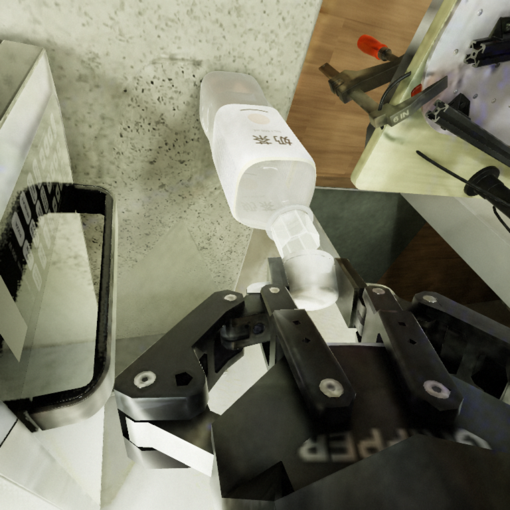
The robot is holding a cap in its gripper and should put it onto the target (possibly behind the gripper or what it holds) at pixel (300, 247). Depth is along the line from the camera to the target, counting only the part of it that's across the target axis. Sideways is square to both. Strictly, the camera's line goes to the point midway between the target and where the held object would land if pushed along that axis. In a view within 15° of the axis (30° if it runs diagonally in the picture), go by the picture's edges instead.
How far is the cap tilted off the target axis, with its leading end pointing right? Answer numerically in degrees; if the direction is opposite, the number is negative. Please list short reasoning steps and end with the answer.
Leading end at (306, 263)
20 mm back along its center line: (309, 296)
If it were straight, that would be at (320, 292)
The difference has a component of 11.9 px left
At about 1.92 px/mm, that's 11.9 / 1.92 = 6.2 mm
Its back end leans asin(6.2 / 20) = 18° that way, so its leading end points right
So: +18
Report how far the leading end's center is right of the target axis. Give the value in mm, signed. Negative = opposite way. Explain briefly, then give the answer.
Leading end at (306, 263), target at (300, 247)
Gap along the axis ≈ 13.9 mm
Pushed straight on, it lands at (297, 246)
Its miss has a component of 2.1 px left
Scale that way ≈ 1.7 px/mm
Offset = 2.1 / 1.7 = 1.2 mm
So: -1.2
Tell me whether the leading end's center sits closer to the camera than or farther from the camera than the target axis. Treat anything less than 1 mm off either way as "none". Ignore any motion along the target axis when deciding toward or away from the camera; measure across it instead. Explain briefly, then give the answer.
Leading end at (306, 263), target at (300, 247)
Gap along the axis ≈ 13.9 mm
Pushed straight on, it lands at (297, 246)
Its miss has a component of 2.4 px closer to the camera
Scale that way ≈ 1.02 px/mm
Offset = 2.4 / 1.02 = 2.4 mm
So: closer
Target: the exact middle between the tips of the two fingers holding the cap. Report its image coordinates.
(305, 273)
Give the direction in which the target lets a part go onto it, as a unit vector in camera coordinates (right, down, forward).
[-0.26, -0.73, 0.63]
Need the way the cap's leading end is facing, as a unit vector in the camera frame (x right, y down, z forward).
[0.01, -0.85, 0.52]
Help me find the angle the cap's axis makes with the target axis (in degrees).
18
